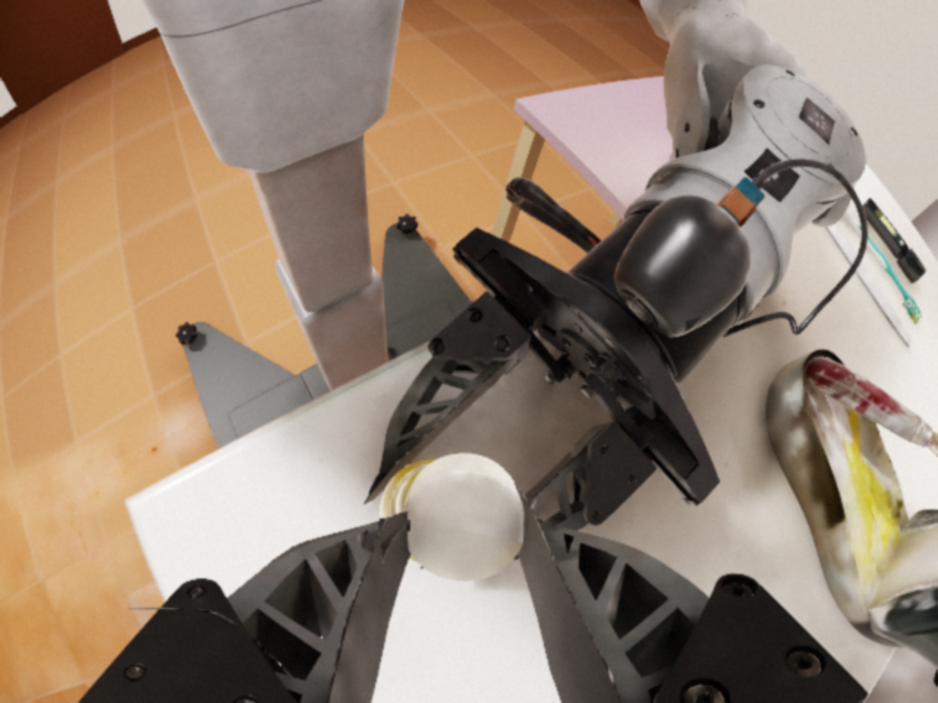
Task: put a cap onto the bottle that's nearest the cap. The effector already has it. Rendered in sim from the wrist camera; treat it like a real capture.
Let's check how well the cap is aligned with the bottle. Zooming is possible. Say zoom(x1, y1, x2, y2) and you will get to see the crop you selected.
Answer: zoom(360, 420, 560, 620)
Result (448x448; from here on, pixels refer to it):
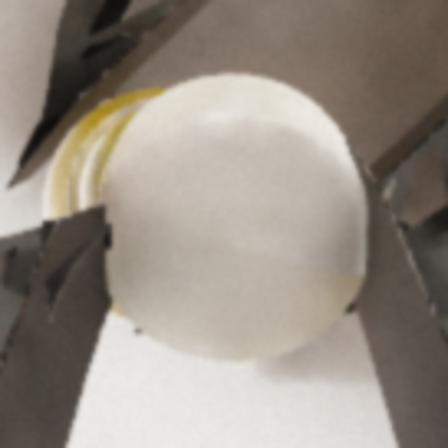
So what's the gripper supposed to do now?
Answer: Tilt the cap's rear end 5° right and 24° up in the image, pivoting on its leading end. Shift the cap 5 mm left. Then slide it straight on.
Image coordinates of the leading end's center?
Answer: [231, 193]
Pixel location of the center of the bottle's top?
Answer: [185, 198]
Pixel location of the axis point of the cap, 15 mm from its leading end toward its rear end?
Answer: [233, 241]
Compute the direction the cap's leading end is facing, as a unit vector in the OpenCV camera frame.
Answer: [-0.03, -0.01, 1.00]
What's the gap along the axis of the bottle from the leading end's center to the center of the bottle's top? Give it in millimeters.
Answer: Can't tell exactly when looking along the axis: probably 6 to 21 mm. A side view would help.
